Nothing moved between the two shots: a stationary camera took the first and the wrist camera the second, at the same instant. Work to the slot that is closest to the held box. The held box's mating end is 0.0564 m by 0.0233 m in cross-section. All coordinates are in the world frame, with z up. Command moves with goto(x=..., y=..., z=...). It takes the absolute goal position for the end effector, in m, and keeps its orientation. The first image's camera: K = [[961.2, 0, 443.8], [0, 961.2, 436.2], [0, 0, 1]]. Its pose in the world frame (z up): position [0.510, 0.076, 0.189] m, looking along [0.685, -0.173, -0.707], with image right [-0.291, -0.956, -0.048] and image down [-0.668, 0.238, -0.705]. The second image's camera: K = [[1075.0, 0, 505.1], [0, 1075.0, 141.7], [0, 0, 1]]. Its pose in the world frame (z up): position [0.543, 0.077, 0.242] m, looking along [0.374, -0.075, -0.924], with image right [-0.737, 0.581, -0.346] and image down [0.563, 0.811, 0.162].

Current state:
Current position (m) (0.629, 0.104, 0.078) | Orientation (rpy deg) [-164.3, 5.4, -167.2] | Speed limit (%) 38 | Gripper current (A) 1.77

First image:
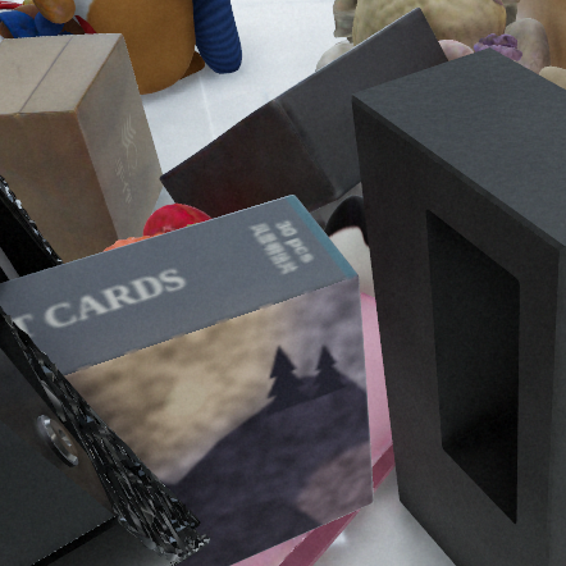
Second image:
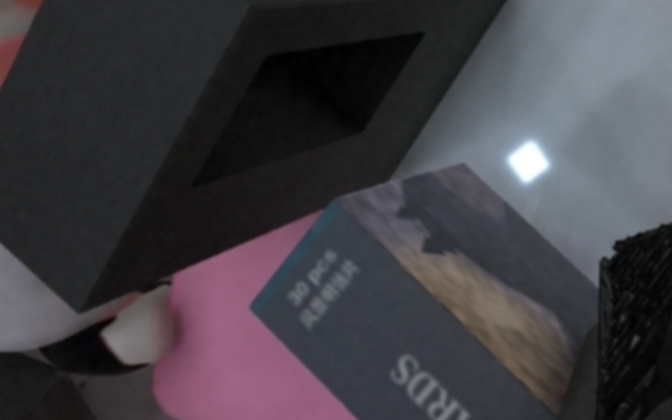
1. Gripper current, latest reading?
1.77 A
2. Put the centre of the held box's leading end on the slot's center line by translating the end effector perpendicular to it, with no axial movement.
goto(x=0.621, y=0.102, z=0.067)
